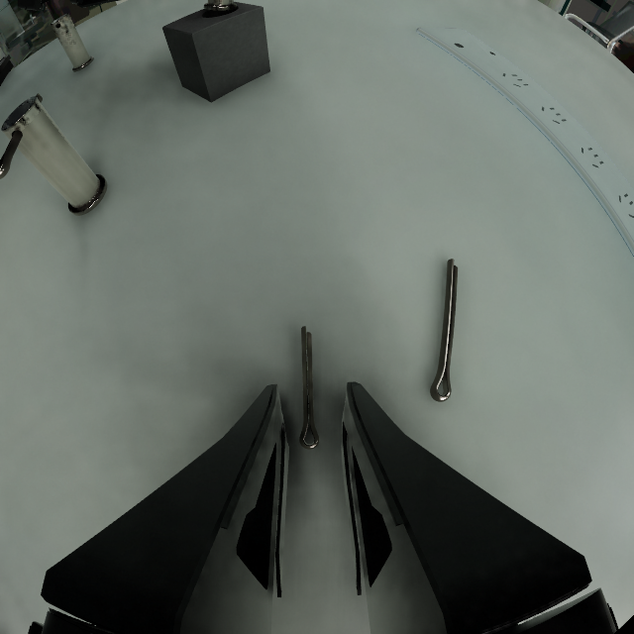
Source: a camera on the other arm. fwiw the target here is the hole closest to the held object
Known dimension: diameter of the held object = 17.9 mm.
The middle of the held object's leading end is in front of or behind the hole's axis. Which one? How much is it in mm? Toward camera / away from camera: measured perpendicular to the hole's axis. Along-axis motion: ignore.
Can't tell exactly from this view: somewhere between 6.0 mm in front and 4.0 mm behind. I'd look again from closer, or from another side.
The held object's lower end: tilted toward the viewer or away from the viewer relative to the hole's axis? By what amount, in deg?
Toward, 4 deg
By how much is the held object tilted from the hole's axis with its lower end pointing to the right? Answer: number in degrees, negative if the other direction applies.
-15
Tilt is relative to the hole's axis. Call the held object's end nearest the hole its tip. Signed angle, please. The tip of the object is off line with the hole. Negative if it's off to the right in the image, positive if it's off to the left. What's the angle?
15°
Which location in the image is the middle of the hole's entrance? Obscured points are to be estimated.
[219, 11]
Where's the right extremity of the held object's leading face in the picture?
[235, 8]
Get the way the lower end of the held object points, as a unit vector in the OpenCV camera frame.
[-0.23, 0.40, 0.89]
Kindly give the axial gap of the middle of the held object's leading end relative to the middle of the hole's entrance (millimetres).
2.8 mm
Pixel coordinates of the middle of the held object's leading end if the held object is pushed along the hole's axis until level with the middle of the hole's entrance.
[220, 12]
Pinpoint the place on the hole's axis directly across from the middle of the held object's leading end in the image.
[219, 7]
